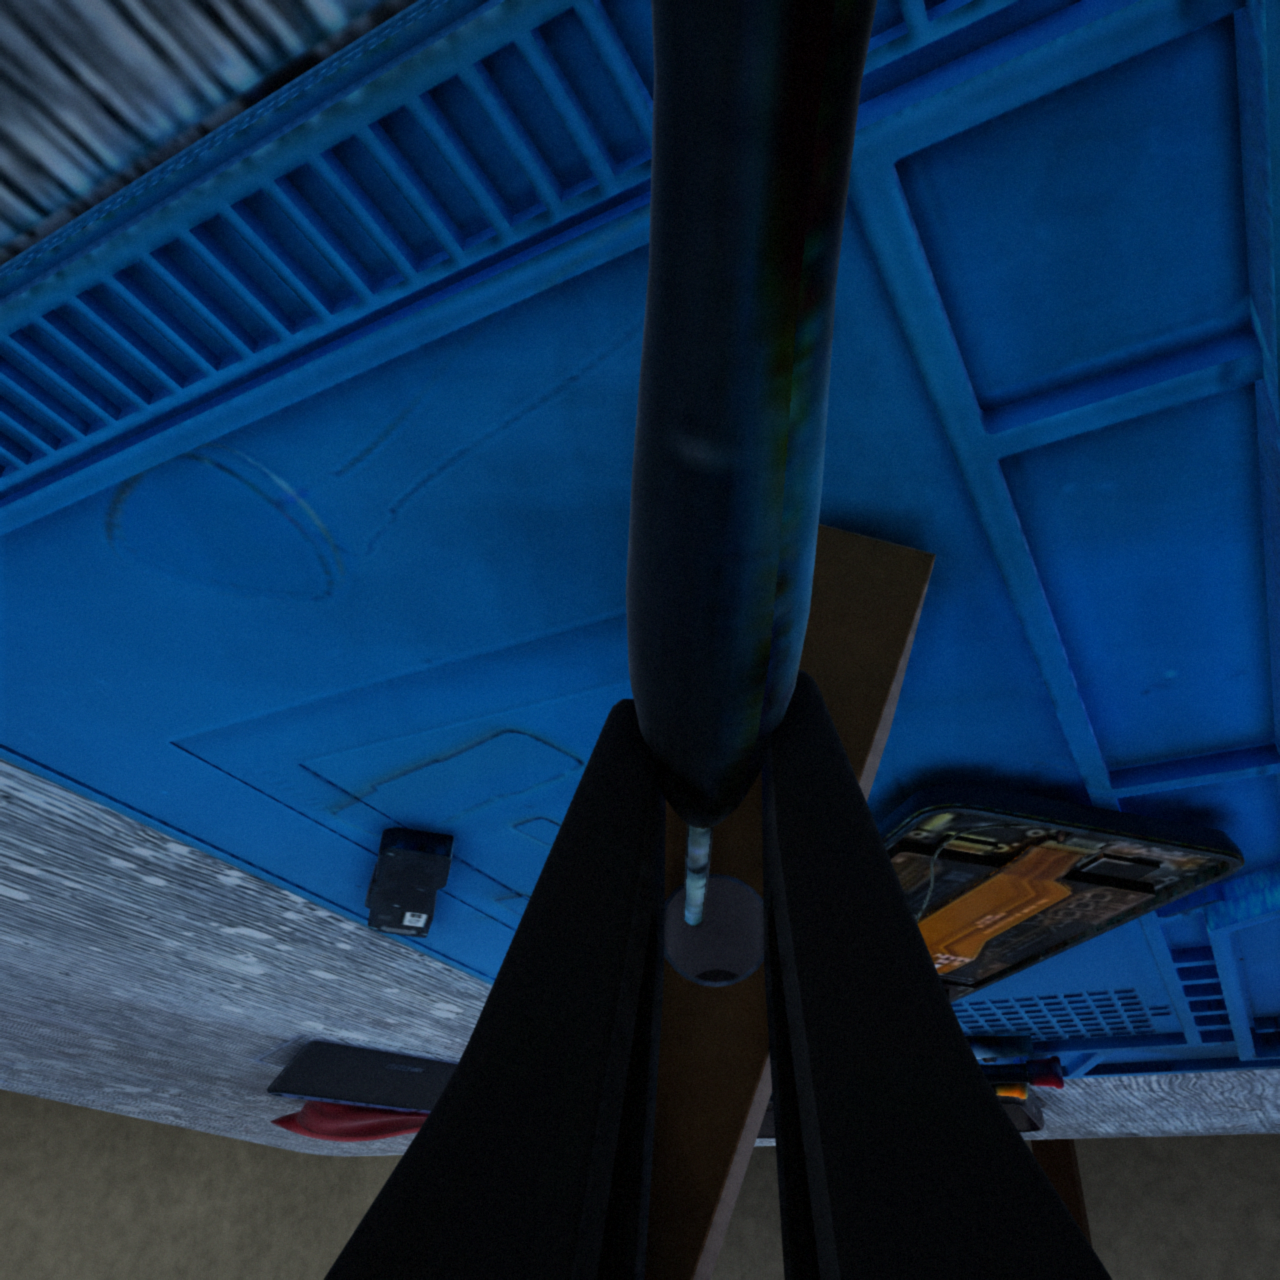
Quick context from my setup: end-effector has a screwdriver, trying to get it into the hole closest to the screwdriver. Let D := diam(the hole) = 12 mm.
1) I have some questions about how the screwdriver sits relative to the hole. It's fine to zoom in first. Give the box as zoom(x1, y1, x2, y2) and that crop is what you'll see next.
zoom(580, 780, 850, 1050)
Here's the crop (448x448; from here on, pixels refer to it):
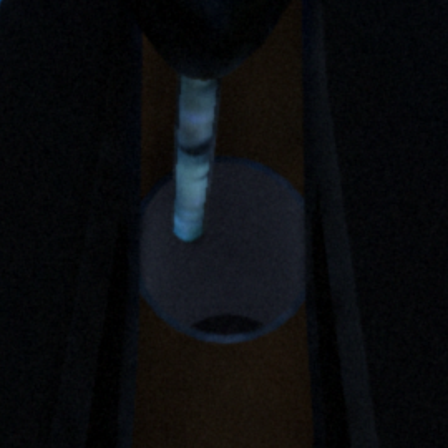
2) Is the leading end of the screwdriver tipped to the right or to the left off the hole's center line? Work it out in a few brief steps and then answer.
Leading end at [187, 236]
30 mm back along its center line: [200, 66]
If it were straight, that would be at [170, 52]
The difference has a component of 29.8 px to the right
At about 18.44 px/mm, that's 29.8 / 18.44 = 1.6 mm
Its tail end leans asin(1.6 / 30) = 3° that way, so its leading end points to the left
Answer: Left
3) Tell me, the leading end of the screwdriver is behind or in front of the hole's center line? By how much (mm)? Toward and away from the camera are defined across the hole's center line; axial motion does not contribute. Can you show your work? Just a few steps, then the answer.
Leading end at [187, 236], hole at [223, 246]
Gap along the axis ≈ 0.9 mm
Pushed straight in, it lands at [188, 240]
Its miss has a component of 7.6 px away from the viewer
Scale that way ≈ 14.19 px/mm
Offset = 7.6 / 14.19 = 0.5 mm
Answer: Behind, 0.5 mm
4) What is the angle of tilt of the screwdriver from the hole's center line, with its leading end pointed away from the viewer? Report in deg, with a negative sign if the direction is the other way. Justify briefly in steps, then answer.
Leading end at [187, 236]
30 mm back along its center line: [200, 66]
If it were straight, that would be at [170, 52]
The difference has a component of 15.7 px toward the viewer
At about 17.02 px/mm, that's 15.7 / 17.02 = 0.9 mm
Its tail end leans asin(0.9 / 30) = 2° that way, so its leading end points away from the viewer
Answer: 2
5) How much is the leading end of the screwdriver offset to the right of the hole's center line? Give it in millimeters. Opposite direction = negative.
-2.4
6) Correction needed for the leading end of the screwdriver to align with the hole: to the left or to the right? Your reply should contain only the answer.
Right
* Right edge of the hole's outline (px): [311, 241]
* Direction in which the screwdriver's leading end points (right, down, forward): [0.02, 0.54, 0.84]
